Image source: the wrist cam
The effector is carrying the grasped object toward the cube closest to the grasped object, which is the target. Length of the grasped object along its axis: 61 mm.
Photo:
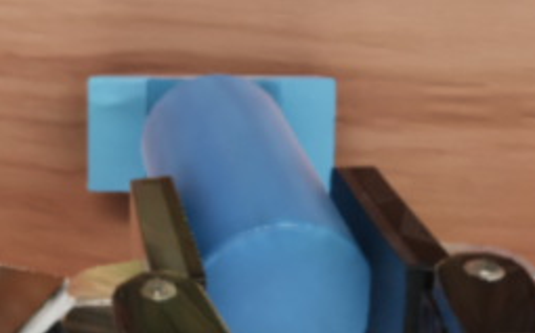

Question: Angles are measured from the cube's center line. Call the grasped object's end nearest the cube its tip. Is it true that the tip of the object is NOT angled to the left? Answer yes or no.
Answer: no
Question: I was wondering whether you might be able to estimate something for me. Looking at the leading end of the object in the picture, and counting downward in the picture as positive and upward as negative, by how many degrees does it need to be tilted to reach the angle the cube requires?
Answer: +20°
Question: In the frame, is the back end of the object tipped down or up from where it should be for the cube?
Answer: down
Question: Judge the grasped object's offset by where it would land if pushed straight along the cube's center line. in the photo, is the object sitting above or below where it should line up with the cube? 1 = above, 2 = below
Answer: 1
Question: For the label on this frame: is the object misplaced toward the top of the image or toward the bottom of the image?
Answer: Top
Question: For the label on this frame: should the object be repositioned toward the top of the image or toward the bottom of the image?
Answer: Bottom
